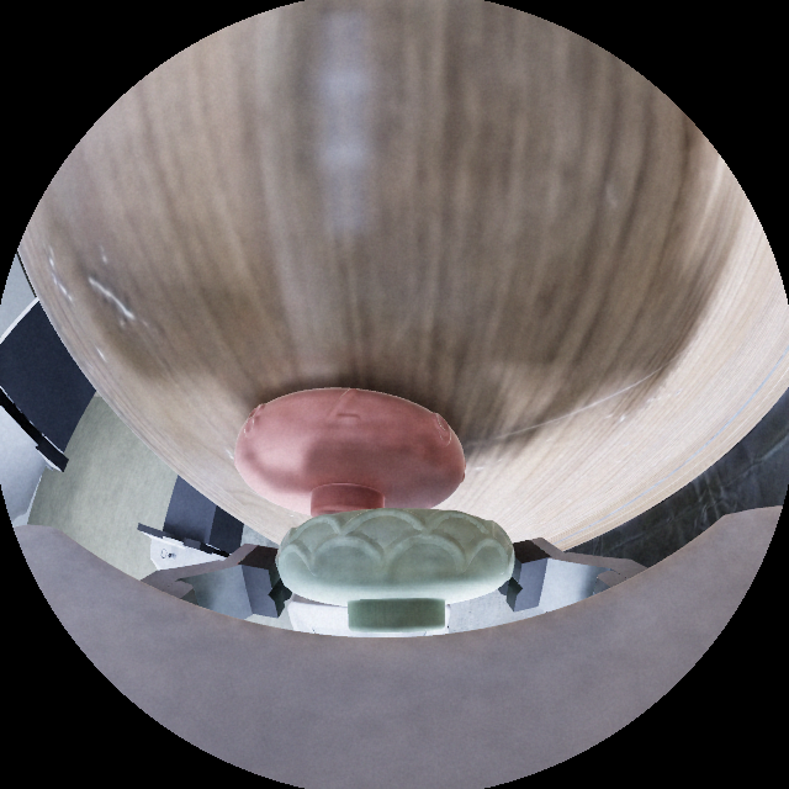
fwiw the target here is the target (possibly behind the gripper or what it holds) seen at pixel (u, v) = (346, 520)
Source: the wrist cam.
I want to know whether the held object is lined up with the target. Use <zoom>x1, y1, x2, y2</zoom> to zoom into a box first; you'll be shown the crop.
<zoom>250, 400, 560, 710</zoom>
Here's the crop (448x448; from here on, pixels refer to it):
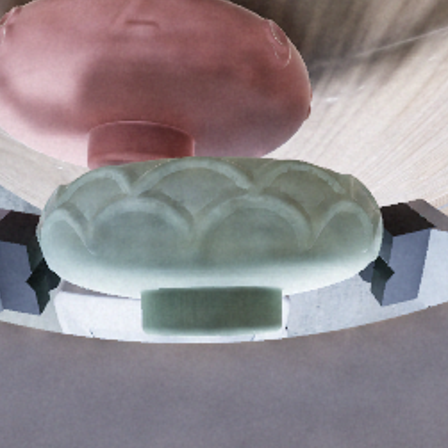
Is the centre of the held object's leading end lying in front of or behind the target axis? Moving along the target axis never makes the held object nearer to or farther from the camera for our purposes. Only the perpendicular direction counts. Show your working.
Leading end at (209, 212), target at (139, 174)
Gap along the axis ≈ 11.1 mm
Pushed straight on, it lands at (207, 163)
Its miss has a component of 12.4 px toward the viewer
Scale that way ≈ 1.15 px/mm
Offset = 12.4 / 1.15 = 10.8 mm
Answer: in front
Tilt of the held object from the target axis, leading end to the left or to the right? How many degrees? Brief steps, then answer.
Leading end at (209, 212)
20 mm back along its center line: (211, 304)
If it were straight, that would be at (212, 304)
The difference has a component of 2.3 px to the left
At about 5.22 px/mm, that's 2.3 / 5.22 = 0.4 mm
Its tail end leans asin(0.4 / 20) = 1° that way, so its leading end points to the right
Answer: 1° right
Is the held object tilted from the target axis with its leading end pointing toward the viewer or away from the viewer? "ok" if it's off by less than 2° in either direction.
away
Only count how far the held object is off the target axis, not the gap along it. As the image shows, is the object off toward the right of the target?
Yes
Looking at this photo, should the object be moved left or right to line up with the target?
It should be moved left.
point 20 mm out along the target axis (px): (137, 255)
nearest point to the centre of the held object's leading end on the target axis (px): (138, 218)
